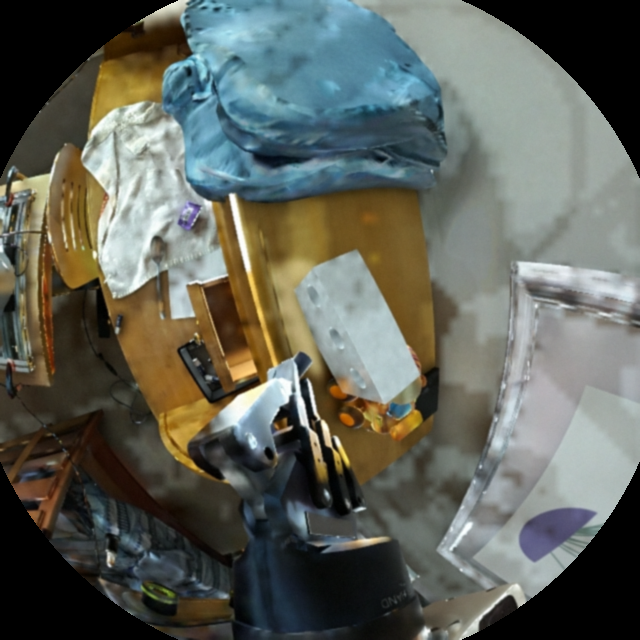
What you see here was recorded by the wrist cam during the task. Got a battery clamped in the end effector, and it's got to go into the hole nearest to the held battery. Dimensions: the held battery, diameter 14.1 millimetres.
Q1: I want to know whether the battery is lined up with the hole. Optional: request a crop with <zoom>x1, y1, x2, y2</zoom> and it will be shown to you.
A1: <zoom>280, 300, 380, 400</zoom>
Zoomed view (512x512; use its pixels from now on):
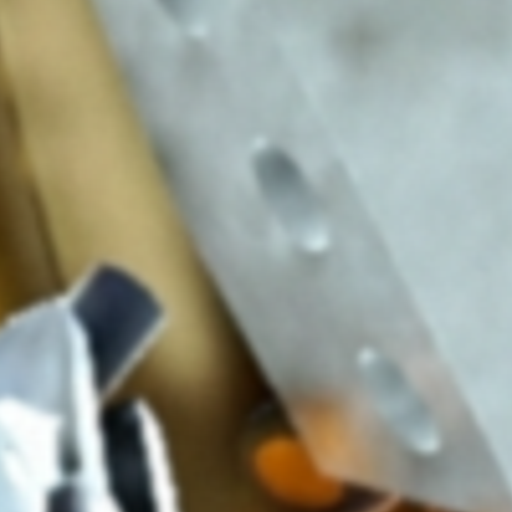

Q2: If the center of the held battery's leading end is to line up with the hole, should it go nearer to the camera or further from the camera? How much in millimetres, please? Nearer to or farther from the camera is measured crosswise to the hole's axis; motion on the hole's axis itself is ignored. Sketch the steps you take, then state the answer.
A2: Leading end at [131, 291], hole at [288, 195]
Gap along the axis ≈ 29.0 mm
Pushed straight in, it lands at [280, 203]
Its miss has a component of 10.7 px further from the camera
Scale that way ≈ 2.29 px/mm
Offset = 10.7 / 2.29 = 4.7 mm
=> nearer, 4.7 mm

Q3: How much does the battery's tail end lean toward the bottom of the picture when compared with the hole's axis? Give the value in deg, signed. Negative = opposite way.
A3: 20
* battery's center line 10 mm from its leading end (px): [93, 338]
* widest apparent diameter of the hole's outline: 124 px
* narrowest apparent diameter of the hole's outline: 47 px
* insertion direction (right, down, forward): [0.82, -0.45, 0.35]
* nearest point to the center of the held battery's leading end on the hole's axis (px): [136, 285]
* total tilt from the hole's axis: 21°
